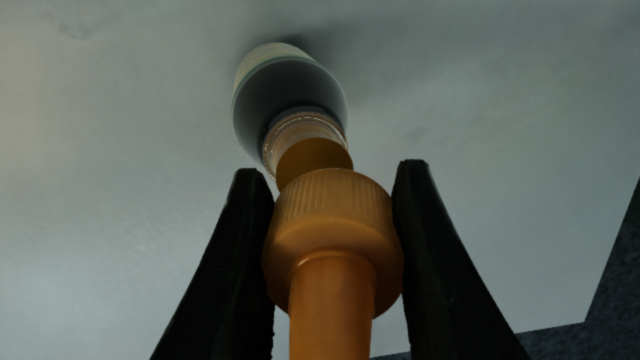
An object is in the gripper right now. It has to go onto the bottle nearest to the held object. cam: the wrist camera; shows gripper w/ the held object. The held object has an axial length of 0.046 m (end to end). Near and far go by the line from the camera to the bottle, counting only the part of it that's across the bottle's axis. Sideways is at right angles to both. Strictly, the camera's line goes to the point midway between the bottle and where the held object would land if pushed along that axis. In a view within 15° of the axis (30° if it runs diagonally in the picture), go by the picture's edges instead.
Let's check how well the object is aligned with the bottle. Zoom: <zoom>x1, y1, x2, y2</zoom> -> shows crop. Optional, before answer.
<zoom>160, 0, 520, 360</zoom>
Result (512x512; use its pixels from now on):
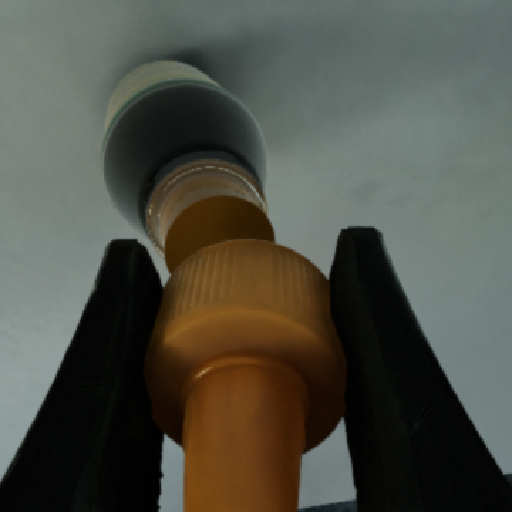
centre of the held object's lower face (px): [247, 317]
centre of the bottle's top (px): [220, 249]
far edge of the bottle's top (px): [239, 294]
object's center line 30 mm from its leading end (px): [242, 456]
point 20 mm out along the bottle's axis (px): [238, 291]
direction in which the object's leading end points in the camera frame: [0.06, -0.47, 0.88]
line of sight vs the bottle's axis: 26 degrees
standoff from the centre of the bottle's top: 29.8 mm
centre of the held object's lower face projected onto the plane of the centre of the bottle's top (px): [219, 248]

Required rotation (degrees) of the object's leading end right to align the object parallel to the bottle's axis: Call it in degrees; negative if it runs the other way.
-14

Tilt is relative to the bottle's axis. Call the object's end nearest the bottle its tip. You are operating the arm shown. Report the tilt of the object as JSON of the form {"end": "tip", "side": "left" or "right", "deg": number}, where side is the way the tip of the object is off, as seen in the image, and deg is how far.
{"end": "tip", "side": "right", "deg": 14}

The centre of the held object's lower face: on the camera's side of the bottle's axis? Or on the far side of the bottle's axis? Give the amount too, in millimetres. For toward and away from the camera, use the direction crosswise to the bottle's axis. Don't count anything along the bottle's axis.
camera's side, 0.4 mm

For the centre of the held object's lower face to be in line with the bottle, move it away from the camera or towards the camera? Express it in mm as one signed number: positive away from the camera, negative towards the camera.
0.4

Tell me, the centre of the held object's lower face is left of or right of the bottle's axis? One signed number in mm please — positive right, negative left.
-0.3

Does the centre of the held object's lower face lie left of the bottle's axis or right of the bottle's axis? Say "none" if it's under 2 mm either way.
none
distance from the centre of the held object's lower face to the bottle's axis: 0.4 mm
